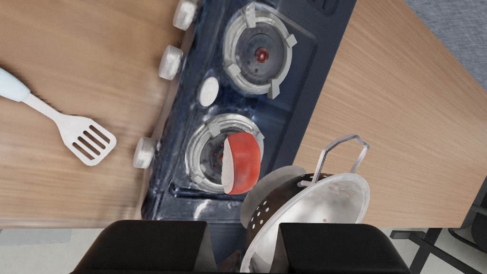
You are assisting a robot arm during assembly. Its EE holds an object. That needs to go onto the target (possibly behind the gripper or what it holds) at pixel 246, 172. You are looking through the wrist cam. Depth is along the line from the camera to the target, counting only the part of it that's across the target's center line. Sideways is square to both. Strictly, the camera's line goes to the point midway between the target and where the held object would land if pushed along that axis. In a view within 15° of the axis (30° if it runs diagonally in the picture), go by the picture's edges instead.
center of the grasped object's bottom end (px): [276, 199]
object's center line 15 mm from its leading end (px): [288, 213]
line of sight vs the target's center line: 38°
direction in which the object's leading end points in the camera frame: [-0.47, -0.47, 0.75]
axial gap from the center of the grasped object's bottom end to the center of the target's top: 40.2 mm
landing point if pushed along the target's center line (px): [249, 176]
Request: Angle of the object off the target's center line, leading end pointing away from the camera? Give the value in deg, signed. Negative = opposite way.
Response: -9
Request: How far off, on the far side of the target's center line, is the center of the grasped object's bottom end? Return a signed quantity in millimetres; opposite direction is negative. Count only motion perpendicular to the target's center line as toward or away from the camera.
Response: 5.5
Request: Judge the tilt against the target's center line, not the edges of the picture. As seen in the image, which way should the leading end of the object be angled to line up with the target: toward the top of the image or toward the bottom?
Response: bottom
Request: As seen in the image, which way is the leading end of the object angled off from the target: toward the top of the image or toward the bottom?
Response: top
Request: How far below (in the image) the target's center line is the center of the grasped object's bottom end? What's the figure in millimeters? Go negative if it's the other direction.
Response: 0.8
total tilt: 12°
